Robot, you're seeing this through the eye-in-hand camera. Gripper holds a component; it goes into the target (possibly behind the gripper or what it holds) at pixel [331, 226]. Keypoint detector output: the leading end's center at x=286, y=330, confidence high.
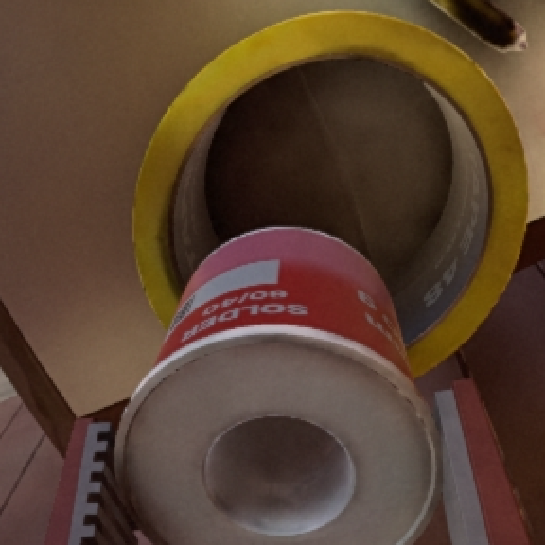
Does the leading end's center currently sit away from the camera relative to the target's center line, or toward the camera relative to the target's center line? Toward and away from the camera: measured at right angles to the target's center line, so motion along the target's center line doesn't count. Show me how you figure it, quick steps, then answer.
Leading end at x=286, y=330, target at x=331, y=226
Gap along the axis ≈ 11.9 mm
Pushed straight in, it lands at x=288, y=309
Its miss has a component of 86.0 px away from the camera
Scale that way ≈ 3.8 px/mm
Offset = 86.0 / 3.8 = 22.6 mm
So: away
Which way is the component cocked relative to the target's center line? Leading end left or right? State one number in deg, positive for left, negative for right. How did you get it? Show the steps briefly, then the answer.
Leading end at x=286, y=330
50 mm back along its center line: x=279, y=452
If it were straight, that would be at x=274, y=452
The difference has a component of 5.8 px right
At about 5.73 px/mm, that's 5.8 / 5.73 = 1.0 mm
Its rear end leans asin(1.0 / 50) = 1° that way, so its leading end points left
So: 1
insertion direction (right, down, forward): [-0.02, -0.29, 0.96]
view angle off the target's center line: 17°
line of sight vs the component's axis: 26°
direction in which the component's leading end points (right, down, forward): [-0.04, -0.29, 0.96]
